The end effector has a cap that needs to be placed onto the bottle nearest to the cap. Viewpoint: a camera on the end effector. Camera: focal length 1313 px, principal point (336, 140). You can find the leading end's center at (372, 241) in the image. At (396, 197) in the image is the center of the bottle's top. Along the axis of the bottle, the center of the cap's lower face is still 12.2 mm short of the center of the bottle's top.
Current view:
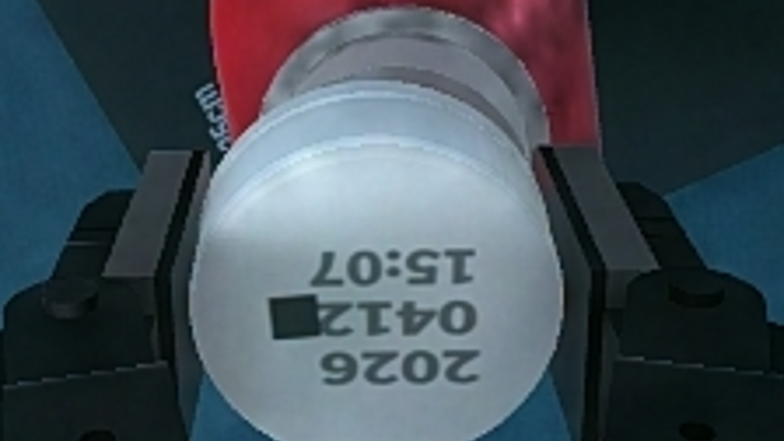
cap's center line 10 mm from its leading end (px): (375, 283)
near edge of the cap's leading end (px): (397, 80)
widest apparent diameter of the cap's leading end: 346 px
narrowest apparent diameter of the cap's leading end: 308 px
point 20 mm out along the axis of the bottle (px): (387, 264)
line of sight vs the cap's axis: 27°
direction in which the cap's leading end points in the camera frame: [0.00, -0.38, 0.92]
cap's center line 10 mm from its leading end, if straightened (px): (366, 278)
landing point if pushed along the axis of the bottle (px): (379, 202)

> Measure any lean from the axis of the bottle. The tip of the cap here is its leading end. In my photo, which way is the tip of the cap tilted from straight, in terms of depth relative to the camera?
Toward the camera

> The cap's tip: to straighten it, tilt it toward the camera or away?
Away, by 3°.

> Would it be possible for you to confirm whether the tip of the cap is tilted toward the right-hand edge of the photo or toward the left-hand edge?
It is tilted toward the left-hand edge.

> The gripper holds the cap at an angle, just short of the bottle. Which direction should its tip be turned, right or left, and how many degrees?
Right, 6 degrees

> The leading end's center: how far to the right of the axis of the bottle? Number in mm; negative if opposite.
-2

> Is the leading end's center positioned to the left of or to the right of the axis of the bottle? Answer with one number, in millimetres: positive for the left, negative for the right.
2

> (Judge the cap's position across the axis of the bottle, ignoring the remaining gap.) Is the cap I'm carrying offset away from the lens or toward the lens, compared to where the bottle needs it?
It's offset away from the lens.
